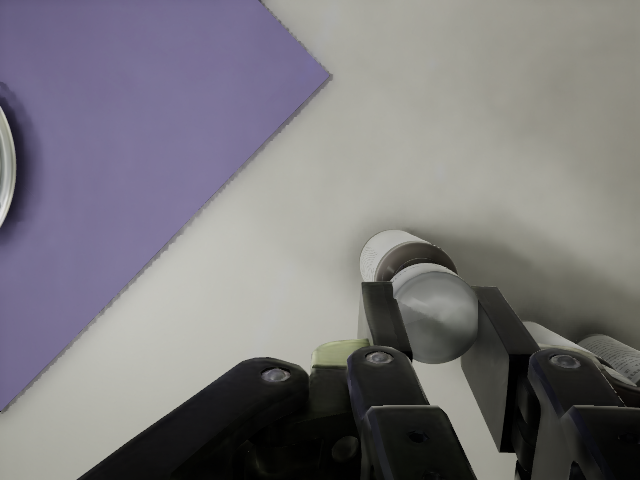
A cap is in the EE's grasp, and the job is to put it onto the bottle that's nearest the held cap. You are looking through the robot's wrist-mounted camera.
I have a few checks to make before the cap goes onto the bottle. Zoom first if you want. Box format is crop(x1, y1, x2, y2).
crop(350, 180, 540, 370)
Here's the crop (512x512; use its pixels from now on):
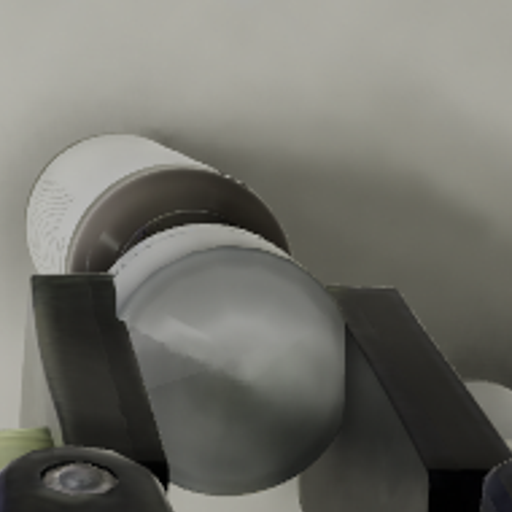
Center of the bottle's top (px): [198, 293]
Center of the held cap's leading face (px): [202, 342]
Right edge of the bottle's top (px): [277, 293]
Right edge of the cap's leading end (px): [322, 342]
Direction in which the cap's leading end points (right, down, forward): [-0.04, -0.10, 0.99]
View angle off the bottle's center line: 13°
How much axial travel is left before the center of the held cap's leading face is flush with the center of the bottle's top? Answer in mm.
Hard to tell when looking along the axis: about 16 to 37 mm. A side view would help.
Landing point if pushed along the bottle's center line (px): [161, 303]
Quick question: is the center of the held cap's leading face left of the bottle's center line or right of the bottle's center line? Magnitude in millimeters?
Left, 3.7 mm
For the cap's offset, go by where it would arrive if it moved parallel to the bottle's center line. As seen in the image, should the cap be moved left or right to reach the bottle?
Right
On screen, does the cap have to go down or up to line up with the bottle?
Up
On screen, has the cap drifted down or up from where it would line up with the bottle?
Down
